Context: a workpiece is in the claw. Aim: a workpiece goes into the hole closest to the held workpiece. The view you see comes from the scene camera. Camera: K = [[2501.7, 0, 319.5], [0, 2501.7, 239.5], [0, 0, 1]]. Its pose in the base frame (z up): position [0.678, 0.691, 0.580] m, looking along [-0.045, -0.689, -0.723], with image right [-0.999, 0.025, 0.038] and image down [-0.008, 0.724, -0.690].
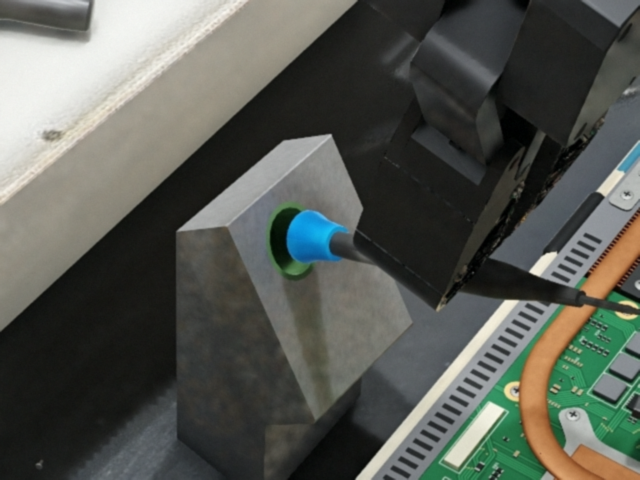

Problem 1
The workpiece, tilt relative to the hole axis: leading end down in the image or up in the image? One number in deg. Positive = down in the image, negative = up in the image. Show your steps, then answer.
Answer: Leading end at (302, 235)
50 mm back along its center line: (438, 266)
If it were straight, that would be at (445, 220)
The difference has a component of 44.8 px down in the image
At about 3.86 px/mm, that's 44.8 / 3.86 = 11.6 mm
Its back end leans asin(11.6 / 50) = 13° that way, so its leading end points up in the image
=> -13
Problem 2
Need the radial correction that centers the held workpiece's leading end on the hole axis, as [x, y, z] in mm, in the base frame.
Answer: [-0.9, 0.2, -1.3]
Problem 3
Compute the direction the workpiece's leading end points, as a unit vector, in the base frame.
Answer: [0.67, -0.61, -0.42]
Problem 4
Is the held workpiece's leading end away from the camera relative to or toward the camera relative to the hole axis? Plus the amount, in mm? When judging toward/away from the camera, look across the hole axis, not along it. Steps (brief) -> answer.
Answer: Leading end at (302, 235), hole at (292, 241)
Gap along the axis ≈ 4.9 mm
Pushed straight in, it lands at (289, 237)
Its miss has a component of 2.7 px toward the camera
Scale that way ≈ 2.45 px/mm
Offset = 2.7 / 2.45 = 1.1 mm
=> 1.1 mm toward
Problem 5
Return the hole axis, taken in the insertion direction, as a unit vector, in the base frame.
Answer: [0.71, -0.42, -0.56]
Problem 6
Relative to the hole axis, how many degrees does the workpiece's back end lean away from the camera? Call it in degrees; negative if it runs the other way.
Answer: -4
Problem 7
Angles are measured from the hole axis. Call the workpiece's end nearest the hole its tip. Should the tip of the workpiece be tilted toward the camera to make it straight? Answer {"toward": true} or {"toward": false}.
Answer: {"toward": true}
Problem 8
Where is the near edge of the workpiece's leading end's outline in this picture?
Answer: (284, 237)
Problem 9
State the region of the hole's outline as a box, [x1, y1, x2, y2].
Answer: [269, 207, 315, 274]
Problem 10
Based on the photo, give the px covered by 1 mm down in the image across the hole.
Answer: 3.6
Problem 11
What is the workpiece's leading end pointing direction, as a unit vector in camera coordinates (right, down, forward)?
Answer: [-0.70, -0.16, 0.69]
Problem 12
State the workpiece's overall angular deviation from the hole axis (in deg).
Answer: 14
